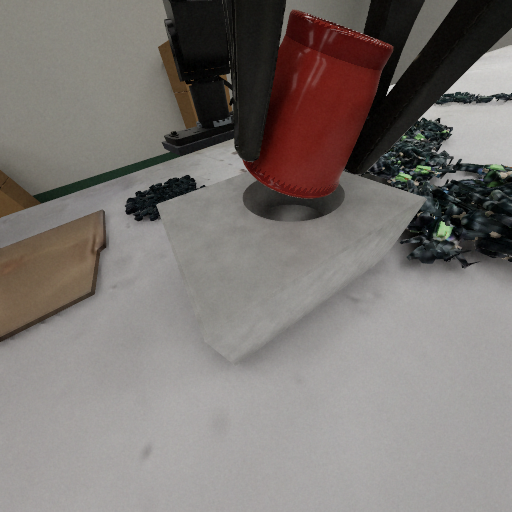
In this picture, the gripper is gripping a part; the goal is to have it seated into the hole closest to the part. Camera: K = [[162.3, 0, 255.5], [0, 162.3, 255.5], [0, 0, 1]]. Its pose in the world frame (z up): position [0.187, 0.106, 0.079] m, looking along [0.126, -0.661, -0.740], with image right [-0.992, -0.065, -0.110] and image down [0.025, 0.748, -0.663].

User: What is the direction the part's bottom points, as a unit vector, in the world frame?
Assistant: [0.30, -0.16, -0.94]

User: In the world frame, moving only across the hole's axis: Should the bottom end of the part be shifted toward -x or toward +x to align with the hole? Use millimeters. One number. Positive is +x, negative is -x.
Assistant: -0.4

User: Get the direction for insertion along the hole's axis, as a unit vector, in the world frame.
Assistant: [0.00, 0.00, -1.00]

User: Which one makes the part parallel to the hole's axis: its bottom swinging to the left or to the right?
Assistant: Right

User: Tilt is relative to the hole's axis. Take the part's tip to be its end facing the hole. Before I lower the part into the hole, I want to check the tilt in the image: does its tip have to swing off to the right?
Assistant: Yes

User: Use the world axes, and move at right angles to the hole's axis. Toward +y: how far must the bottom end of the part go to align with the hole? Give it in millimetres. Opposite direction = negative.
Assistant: +0.7

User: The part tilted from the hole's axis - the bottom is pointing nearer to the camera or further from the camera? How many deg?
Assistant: Further, 8°

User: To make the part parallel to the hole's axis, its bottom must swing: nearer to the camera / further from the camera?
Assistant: Nearer

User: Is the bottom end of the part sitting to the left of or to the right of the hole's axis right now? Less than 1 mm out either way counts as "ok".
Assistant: ok
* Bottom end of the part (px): (291,165)
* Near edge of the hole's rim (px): (289,221)
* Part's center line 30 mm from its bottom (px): (338,40)
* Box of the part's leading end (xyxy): [241, 139, 337, 199]
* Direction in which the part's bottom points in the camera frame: [-0.19, 0.51, 0.84]
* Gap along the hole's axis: 10.5 mm
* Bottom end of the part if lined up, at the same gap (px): (292,165)
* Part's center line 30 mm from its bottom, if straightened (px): (296,37)
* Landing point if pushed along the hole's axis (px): (289,191)
